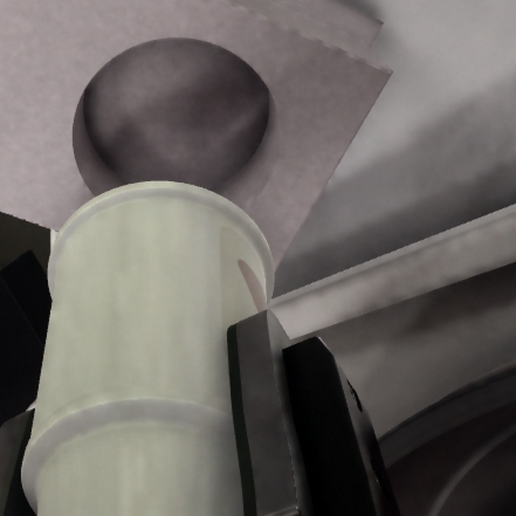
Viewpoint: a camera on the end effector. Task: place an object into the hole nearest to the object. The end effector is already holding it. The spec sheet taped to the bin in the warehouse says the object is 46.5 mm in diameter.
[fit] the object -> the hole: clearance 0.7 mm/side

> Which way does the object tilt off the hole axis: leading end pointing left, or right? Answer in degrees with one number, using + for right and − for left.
0
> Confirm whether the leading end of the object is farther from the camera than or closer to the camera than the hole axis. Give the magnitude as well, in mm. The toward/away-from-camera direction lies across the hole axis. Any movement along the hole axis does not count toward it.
farther, 19 mm
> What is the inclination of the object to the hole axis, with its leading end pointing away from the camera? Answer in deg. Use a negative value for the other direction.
-4
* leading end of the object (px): [160, 277]
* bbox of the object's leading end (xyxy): [49, 179, 272, 358]
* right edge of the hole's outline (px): [280, 144]
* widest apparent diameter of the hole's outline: 208 px
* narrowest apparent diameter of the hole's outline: 194 px
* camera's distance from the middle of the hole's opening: 15.9 cm
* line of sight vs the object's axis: 37°
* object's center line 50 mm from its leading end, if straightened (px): [153, 466]
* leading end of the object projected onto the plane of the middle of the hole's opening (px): [162, 214]
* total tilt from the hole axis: 4°
